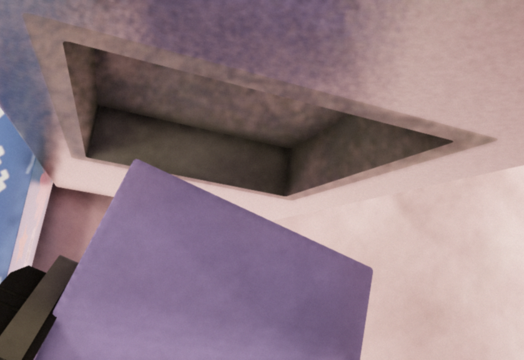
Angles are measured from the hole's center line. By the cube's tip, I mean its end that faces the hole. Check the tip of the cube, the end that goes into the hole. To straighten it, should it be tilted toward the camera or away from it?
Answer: Toward the camera
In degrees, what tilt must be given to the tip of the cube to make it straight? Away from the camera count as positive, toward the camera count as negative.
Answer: -13.8°
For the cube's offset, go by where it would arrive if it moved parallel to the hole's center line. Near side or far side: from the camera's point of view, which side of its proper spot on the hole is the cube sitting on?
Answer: Far side
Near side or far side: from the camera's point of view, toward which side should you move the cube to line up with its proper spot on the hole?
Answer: Near side
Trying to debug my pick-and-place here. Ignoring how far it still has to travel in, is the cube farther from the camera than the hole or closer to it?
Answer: Farther
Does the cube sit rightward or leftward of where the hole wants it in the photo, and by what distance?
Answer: Rightward, 1.4 mm
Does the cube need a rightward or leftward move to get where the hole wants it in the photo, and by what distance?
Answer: Leftward, 1.4 mm
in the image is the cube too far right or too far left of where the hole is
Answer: too far right
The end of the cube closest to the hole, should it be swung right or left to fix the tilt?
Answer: It should be swung left.
